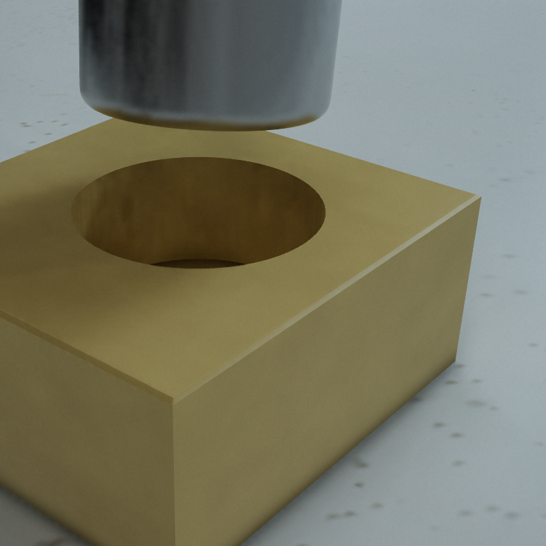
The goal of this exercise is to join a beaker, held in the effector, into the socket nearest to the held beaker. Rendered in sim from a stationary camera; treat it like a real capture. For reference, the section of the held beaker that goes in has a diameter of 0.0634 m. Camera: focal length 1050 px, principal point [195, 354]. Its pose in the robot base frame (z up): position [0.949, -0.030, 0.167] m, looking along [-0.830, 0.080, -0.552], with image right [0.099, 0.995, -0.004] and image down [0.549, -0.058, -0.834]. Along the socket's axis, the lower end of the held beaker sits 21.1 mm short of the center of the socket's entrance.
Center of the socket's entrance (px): [197, 207]
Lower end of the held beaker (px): [204, 108]
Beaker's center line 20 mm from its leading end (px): [208, 25]
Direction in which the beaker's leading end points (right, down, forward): [-0.05, 0.92, 0.40]
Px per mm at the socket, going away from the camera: 1.7
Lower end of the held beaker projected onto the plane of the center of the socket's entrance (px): [204, 185]
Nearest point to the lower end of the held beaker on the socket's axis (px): [197, 127]
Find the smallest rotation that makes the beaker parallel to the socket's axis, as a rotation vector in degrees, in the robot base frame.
[4, 10, 0]
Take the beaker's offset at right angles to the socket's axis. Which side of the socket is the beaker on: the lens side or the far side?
the far side
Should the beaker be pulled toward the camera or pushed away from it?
pulled
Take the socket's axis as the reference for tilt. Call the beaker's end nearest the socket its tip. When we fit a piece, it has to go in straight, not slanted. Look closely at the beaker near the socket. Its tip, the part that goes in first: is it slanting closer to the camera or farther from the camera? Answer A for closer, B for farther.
A
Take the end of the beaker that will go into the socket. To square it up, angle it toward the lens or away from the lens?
Away from the lens
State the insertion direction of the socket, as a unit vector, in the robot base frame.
[0.00, 0.00, -1.00]
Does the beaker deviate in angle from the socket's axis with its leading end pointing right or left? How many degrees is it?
Left, 3°
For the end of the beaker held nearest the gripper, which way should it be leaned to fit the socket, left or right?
left
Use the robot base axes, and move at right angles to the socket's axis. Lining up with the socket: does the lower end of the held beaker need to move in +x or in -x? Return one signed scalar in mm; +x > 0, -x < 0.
12.7
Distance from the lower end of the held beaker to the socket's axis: 13.1 mm
